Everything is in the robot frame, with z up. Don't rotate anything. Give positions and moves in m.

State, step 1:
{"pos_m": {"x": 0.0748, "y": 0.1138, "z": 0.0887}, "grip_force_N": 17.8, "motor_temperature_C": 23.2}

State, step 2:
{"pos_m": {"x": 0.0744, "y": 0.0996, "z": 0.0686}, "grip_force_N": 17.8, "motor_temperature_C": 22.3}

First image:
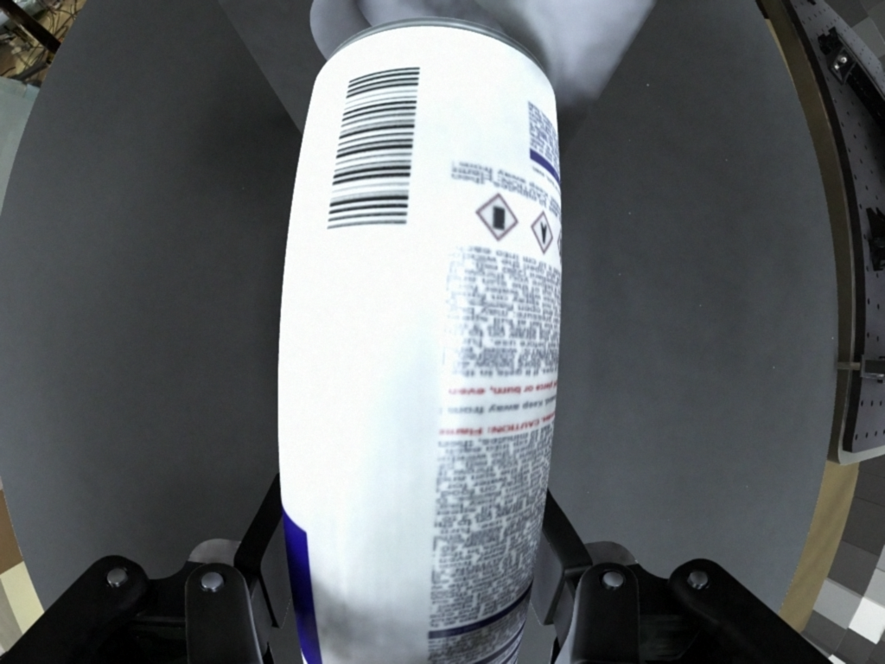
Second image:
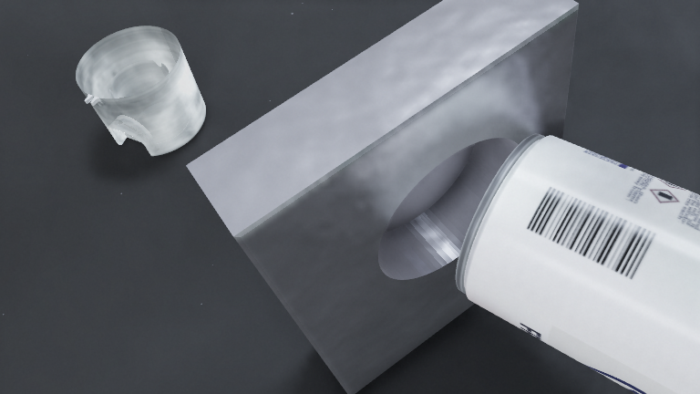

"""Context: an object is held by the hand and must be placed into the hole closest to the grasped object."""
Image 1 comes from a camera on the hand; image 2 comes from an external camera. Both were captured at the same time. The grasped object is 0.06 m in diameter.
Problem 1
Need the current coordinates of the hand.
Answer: {"x": 0.0744, "y": 0.0996, "z": 0.0686}
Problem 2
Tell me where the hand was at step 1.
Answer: {"x": 0.0748, "y": 0.1138, "z": 0.0887}
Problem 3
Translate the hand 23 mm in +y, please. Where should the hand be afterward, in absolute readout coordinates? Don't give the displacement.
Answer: {"x": 0.0744, "y": 0.1226, "z": 0.0686}
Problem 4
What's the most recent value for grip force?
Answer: 17.8 N
